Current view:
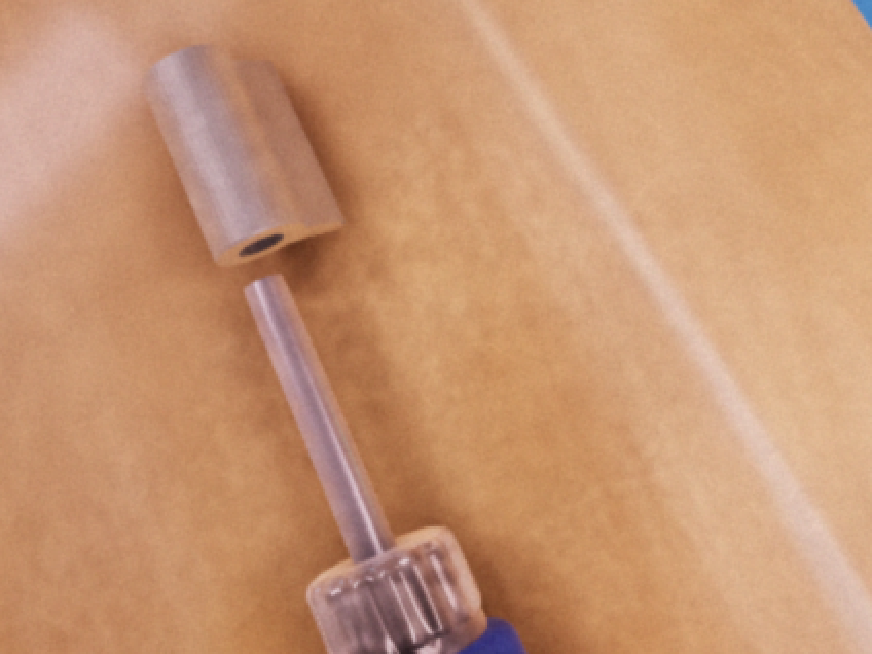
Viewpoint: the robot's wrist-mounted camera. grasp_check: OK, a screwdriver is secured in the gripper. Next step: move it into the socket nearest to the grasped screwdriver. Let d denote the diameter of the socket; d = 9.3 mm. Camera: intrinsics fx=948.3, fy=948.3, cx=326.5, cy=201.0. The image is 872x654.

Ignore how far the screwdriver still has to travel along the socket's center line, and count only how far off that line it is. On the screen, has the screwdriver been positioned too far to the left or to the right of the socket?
It has been positioned too far to the left.
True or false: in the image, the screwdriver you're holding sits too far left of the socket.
True
